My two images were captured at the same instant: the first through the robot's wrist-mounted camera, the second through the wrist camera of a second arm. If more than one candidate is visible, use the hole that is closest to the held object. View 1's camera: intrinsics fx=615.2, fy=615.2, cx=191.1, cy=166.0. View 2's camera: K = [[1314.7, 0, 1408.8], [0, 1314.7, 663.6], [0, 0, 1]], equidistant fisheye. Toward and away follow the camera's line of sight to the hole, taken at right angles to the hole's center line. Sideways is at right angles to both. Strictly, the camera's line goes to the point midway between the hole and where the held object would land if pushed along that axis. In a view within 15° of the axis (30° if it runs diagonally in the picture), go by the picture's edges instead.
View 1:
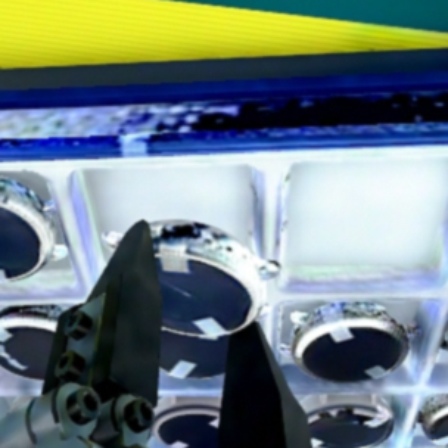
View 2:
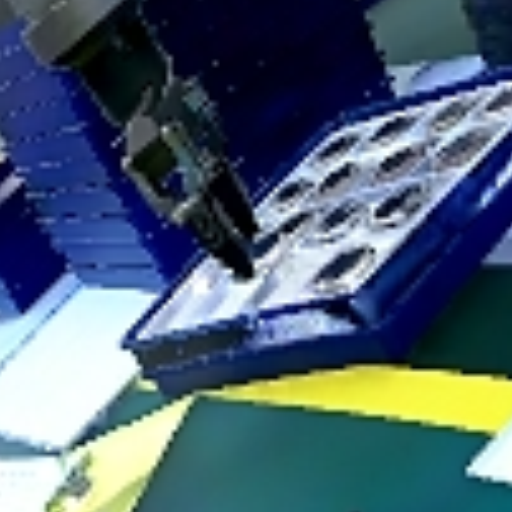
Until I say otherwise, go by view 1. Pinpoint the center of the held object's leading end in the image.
[191, 262]

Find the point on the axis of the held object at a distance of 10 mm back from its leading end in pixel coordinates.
[185, 291]

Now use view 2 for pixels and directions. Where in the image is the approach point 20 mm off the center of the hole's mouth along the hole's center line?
[272, 254]

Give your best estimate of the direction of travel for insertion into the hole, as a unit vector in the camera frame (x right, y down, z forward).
[0.02, 0.63, 0.78]

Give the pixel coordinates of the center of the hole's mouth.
[286, 279]

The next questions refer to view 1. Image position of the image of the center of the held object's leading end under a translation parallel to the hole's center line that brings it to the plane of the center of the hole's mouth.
[194, 220]

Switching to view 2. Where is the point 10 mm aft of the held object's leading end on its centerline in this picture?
[255, 252]

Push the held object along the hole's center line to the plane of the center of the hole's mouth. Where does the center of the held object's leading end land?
[272, 288]

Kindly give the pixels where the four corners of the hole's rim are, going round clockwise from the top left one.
[286, 257], [339, 245], [285, 304], [234, 315]

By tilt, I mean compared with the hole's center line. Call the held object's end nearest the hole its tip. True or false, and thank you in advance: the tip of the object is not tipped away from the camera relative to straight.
False

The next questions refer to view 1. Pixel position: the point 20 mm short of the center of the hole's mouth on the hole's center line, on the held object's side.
[165, 284]

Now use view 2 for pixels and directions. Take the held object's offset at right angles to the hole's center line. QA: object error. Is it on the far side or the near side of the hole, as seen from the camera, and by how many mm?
Far side, 3 mm

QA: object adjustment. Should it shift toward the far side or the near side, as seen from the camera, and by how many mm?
Near side, 3 mm

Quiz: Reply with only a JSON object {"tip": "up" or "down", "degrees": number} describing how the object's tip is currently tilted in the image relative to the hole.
{"tip": "down", "degrees": 8}

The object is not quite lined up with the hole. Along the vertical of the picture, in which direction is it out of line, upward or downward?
Downward

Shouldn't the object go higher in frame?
Yes

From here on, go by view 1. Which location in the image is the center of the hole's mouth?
[170, 234]

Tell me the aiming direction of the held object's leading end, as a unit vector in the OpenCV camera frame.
[0.19, -0.69, 0.69]

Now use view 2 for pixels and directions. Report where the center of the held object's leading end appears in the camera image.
[260, 266]

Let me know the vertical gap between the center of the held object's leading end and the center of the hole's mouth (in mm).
17 mm

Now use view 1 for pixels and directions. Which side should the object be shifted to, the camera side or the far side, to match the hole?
The far side, 8 mm.

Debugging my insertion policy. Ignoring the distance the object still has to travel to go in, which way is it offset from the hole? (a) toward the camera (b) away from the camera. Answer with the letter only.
a

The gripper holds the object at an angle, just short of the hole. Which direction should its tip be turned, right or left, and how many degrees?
Left, 8 degrees
